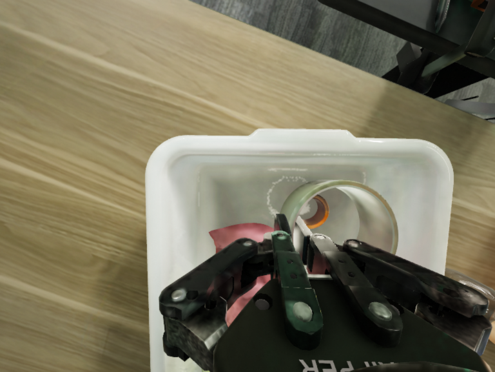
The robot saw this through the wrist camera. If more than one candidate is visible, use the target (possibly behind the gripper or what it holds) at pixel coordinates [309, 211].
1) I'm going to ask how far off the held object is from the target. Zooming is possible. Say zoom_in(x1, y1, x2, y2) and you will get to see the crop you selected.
zoom_in(240, 140, 390, 290)
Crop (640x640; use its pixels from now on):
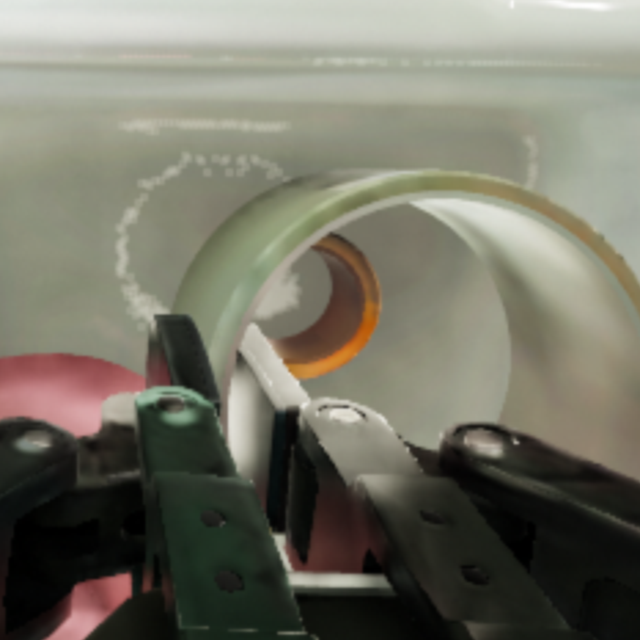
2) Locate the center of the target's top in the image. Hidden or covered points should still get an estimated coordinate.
(299, 303)
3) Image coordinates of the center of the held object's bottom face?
(347, 358)
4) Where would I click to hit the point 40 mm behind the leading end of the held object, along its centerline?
(425, 408)
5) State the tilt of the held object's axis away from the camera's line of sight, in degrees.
23°
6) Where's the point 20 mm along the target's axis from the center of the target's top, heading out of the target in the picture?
(322, 319)
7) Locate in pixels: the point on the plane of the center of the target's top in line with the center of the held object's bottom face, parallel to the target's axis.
(286, 310)
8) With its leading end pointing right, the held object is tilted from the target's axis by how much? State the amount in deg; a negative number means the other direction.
0
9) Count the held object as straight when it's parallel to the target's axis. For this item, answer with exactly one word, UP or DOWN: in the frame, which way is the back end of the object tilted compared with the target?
UP
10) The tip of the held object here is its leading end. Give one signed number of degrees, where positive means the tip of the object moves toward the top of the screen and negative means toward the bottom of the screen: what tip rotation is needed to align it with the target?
3
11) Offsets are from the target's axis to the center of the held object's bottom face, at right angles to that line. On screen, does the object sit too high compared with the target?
No
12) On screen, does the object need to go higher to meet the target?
Yes
